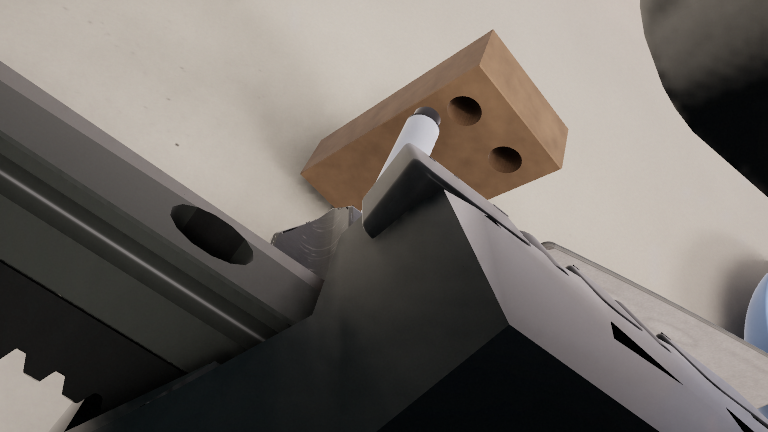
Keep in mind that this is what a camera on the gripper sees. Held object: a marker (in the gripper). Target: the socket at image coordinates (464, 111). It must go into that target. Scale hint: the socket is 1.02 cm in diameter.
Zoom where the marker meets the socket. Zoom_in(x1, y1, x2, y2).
zoom_in(380, 30, 520, 170)
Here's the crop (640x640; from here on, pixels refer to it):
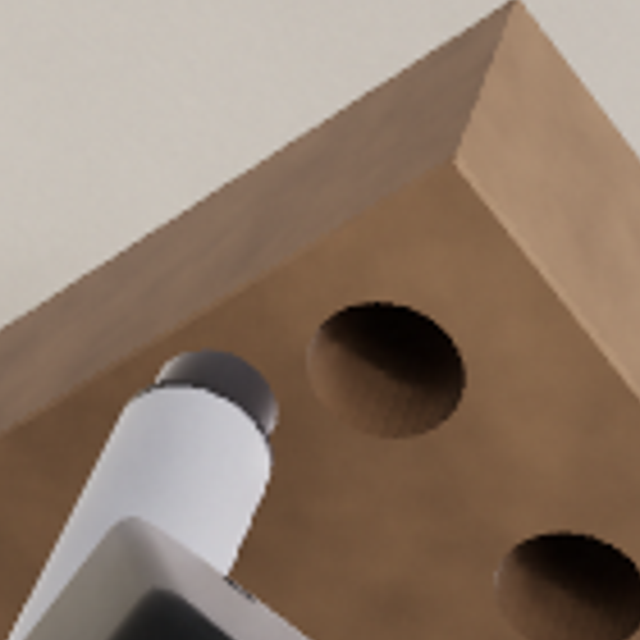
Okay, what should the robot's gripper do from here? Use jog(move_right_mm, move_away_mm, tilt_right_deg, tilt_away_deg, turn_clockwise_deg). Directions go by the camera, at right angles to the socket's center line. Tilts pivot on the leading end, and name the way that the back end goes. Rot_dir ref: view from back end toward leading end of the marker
jog(8.8, 4.9, 1, 0, 0)
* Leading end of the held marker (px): (218,397)
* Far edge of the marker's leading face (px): (200,443)
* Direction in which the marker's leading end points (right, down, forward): [0.31, -0.68, 0.67]
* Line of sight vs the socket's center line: 36.0°
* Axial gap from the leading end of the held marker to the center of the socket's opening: 15.2 mm
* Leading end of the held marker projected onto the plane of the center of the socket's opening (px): (279,258)
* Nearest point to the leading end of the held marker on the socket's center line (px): (331,514)
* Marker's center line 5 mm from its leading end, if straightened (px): (196,446)
